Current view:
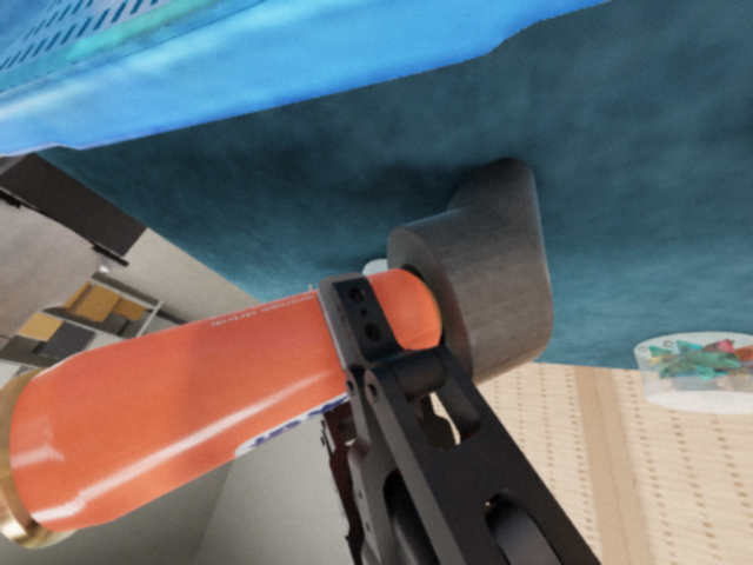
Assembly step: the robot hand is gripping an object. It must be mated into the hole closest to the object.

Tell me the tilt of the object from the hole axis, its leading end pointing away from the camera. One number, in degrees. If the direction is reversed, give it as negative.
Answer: 17
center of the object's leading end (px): (413, 311)
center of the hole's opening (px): (419, 309)
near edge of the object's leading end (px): (438, 302)
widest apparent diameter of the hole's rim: 98 px
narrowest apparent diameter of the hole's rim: 32 px
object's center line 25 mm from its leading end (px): (377, 325)
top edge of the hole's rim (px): (402, 265)
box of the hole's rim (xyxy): [399, 263, 445, 354]
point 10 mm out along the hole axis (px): (404, 314)
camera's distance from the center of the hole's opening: 16.9 cm
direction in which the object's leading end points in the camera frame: [0.84, -0.24, 0.49]
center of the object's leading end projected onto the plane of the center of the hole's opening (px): (424, 307)
